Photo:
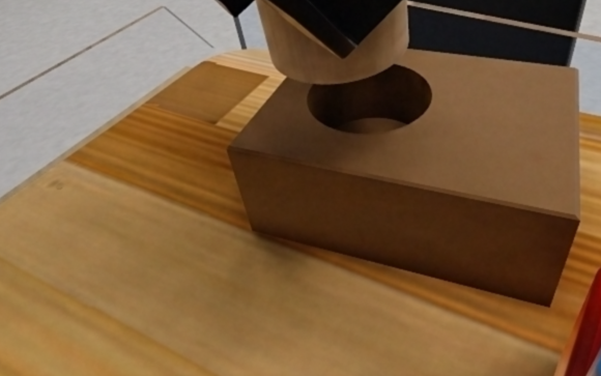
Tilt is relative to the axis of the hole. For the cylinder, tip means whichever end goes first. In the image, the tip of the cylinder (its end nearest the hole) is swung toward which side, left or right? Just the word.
right
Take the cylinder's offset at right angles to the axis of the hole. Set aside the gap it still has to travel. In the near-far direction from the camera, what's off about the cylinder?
It's too near the camera.
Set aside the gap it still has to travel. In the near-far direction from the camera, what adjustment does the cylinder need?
Move it farther from the camera.
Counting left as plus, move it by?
-5.5 mm
